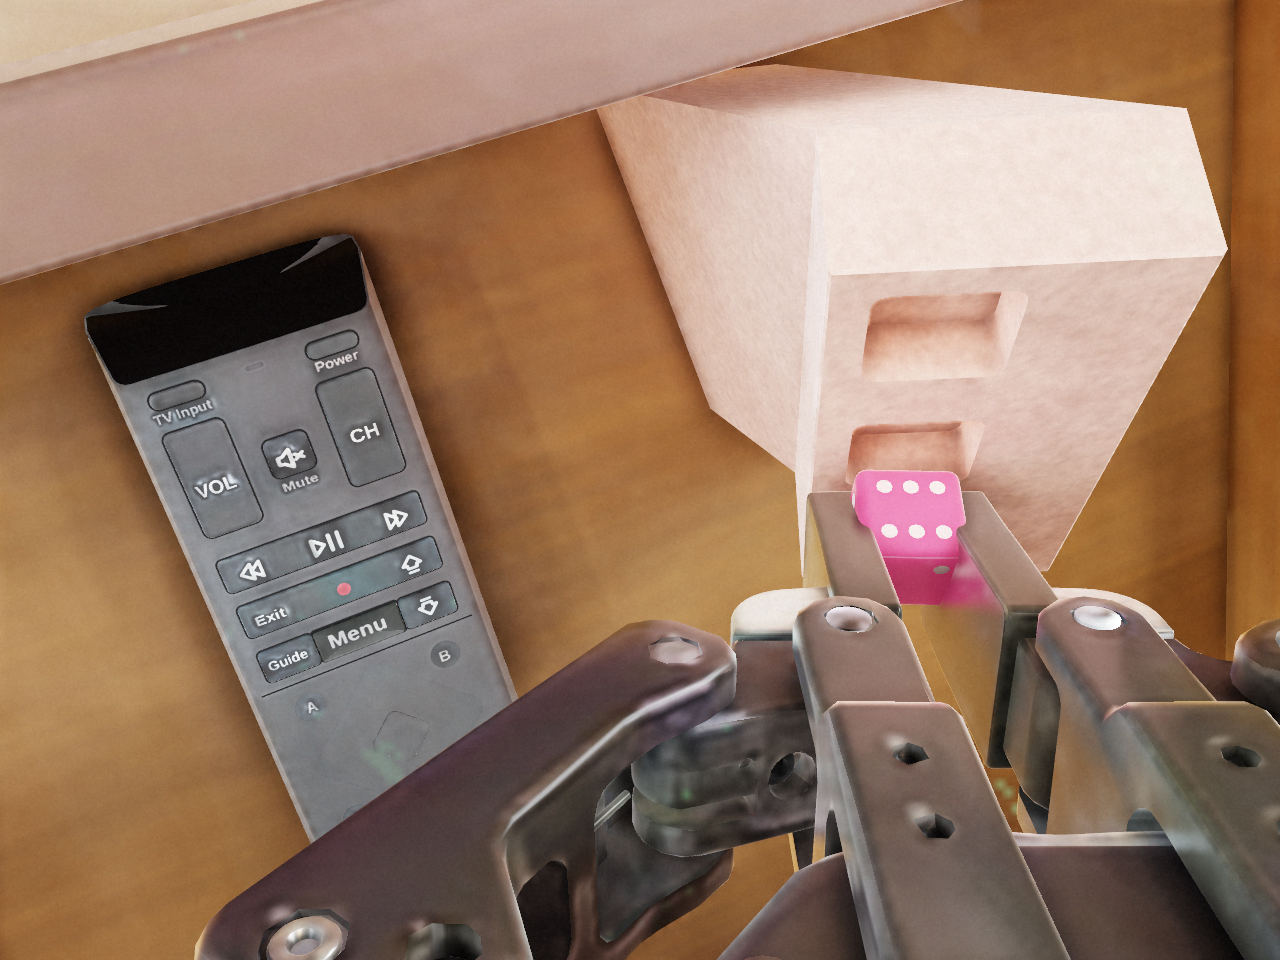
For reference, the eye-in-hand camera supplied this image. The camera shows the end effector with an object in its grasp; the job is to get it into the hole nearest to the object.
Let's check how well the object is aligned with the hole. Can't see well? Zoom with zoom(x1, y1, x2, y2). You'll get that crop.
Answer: zoom(770, 380, 1030, 640)
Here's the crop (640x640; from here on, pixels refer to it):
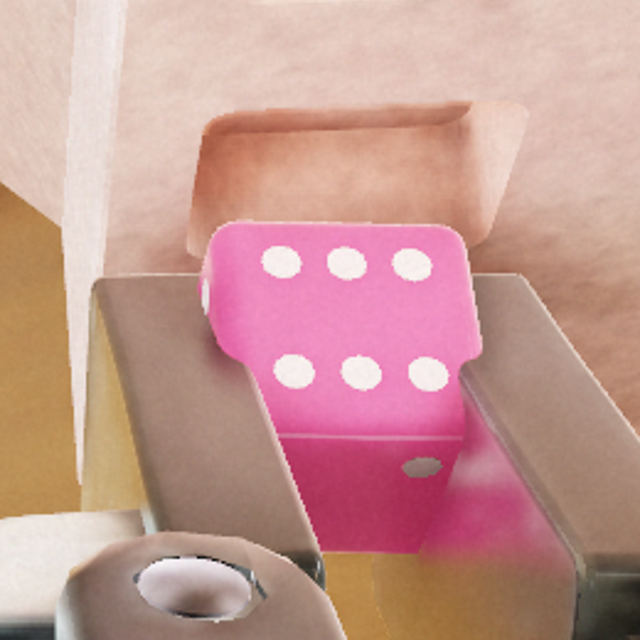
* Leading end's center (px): (315, 283)
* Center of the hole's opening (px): (350, 184)
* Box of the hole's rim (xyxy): [182, 98, 536, 261]
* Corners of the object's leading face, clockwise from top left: (210, 207), (467, 213), (413, 354), (173, 349)
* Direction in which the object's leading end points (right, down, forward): [0.02, -0.81, 0.58]
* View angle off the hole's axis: 61.7°
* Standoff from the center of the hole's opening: 4.2 mm
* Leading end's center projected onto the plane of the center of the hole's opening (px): (308, 218)
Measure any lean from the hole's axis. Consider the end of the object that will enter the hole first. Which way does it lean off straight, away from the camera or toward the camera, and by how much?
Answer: Away from the camera, 7.7°
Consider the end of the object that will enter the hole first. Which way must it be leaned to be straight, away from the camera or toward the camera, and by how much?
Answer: Toward the camera, 7.7°
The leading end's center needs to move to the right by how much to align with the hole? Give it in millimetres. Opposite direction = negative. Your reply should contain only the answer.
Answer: 2.5
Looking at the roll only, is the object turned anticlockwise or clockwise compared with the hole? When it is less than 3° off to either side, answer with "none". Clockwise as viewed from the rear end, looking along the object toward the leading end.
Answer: Clockwise
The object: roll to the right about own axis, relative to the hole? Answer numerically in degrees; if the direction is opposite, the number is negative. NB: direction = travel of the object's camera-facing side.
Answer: 5.3
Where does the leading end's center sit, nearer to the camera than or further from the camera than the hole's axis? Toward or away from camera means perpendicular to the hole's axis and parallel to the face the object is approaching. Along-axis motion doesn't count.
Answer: Further
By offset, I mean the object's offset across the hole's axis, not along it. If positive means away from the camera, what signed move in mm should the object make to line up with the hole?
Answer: -3.6 mm
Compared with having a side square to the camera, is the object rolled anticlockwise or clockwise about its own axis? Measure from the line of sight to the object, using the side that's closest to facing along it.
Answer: Clockwise
